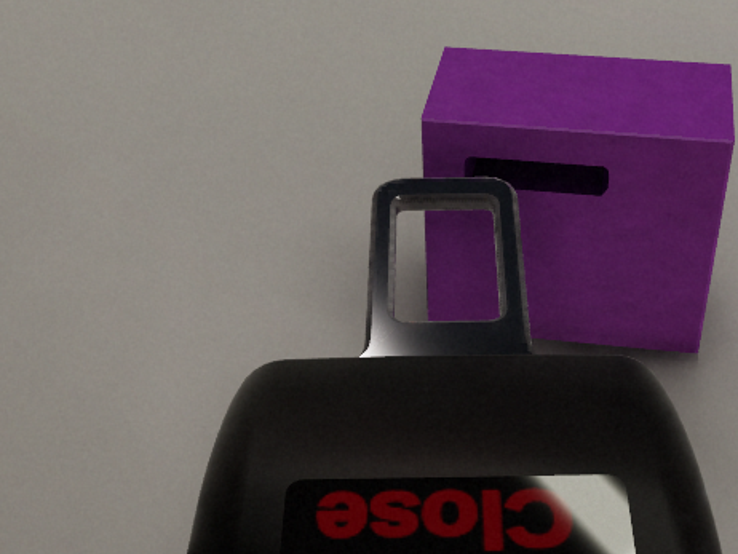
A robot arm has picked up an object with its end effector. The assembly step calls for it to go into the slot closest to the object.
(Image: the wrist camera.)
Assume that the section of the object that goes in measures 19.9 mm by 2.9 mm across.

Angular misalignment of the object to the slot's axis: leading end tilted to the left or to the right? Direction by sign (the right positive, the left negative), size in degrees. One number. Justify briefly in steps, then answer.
Leading end at (444, 183)
50 mm back along its center line: (450, 471)
If it were straight, that would be at (370, 447)
The difference has a component of 83.7 px to the right
At about 9.29 px/mm, that's 83.7 / 9.29 = 9.0 mm
Its rear end leans asin(9.0 / 50) = 10° that way, so its leading end points to the left
=> -10
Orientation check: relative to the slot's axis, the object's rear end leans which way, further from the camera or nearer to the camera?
further
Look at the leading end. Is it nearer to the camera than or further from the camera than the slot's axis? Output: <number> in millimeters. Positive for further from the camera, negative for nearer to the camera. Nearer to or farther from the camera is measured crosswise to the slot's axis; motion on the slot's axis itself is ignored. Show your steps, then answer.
Leading end at (444, 183), slot at (535, 176)
Gap along the axis ≈ 18.4 mm
Pushed straight in, it lands at (463, 114)
Its miss has a component of 44.9 px nearer to the camera
Scale that way ≈ 5.51 px/mm
Offset = 44.9 / 5.51 = 8.1 mm
=> -8.1
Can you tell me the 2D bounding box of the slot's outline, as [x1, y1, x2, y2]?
[464, 156, 609, 196]
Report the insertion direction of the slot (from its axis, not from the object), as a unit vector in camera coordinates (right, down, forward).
[0.16, -0.64, 0.75]
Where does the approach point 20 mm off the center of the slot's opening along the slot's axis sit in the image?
(521, 255)
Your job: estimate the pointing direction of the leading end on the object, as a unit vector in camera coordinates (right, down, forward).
[-0.01, -0.70, 0.71]
